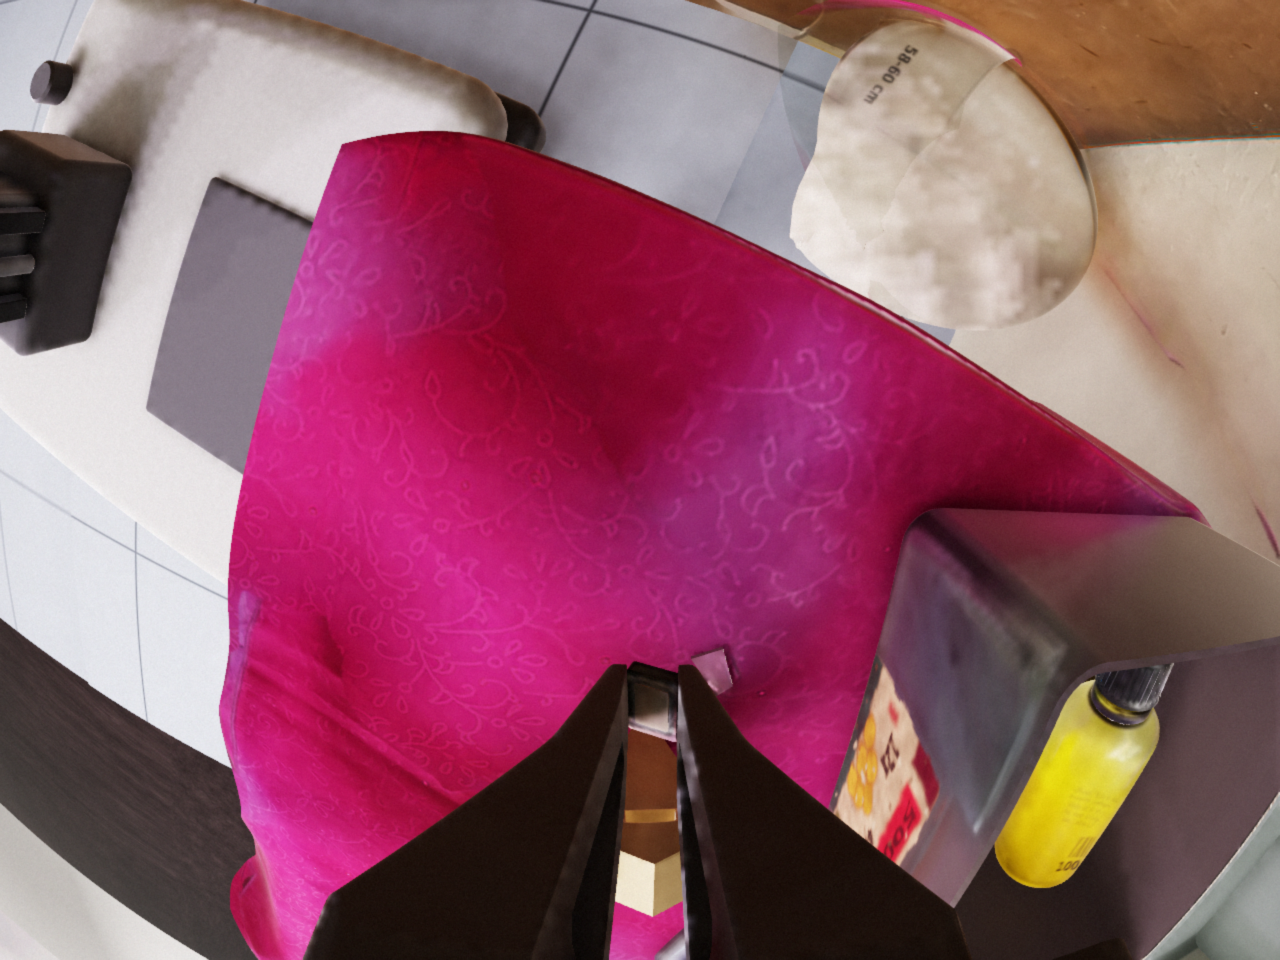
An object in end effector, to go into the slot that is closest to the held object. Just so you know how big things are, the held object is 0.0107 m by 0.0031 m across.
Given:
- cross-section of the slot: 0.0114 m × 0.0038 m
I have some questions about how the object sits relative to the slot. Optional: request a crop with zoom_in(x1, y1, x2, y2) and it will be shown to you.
zoom_in(470, 570, 770, 870)
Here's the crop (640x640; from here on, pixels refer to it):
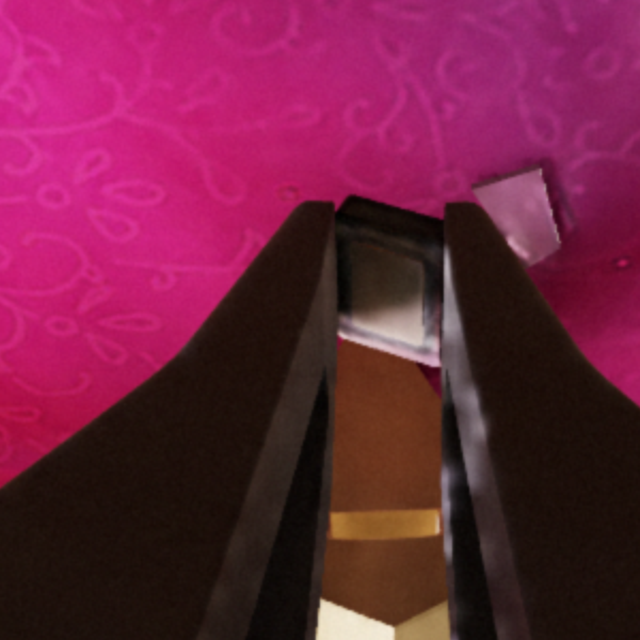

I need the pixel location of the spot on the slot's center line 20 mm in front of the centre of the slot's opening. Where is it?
[387, 395]

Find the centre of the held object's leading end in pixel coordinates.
[394, 344]

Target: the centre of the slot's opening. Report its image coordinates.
[385, 524]

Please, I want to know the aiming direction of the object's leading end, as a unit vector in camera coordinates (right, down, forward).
[0.01, 0.92, 0.39]

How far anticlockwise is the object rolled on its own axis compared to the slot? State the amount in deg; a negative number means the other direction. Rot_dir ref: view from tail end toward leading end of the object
-28

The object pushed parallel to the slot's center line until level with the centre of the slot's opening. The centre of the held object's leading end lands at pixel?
[389, 537]

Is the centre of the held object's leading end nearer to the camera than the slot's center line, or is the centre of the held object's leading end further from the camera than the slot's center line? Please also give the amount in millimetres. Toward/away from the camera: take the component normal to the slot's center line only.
nearer, 1.8 mm

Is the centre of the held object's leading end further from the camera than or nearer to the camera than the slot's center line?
nearer

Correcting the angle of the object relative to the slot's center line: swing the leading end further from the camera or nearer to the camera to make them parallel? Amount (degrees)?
nearer, 4°

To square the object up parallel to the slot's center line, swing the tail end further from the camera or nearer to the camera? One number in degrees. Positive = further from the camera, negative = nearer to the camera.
+4

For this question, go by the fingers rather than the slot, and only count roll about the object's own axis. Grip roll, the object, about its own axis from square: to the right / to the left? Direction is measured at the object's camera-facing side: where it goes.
left

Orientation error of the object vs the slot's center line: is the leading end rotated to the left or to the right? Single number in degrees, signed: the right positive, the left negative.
+1

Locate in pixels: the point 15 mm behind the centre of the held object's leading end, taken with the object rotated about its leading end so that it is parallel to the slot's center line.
[396, 216]

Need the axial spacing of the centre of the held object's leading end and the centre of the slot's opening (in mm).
28.6 mm

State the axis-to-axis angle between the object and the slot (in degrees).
4°
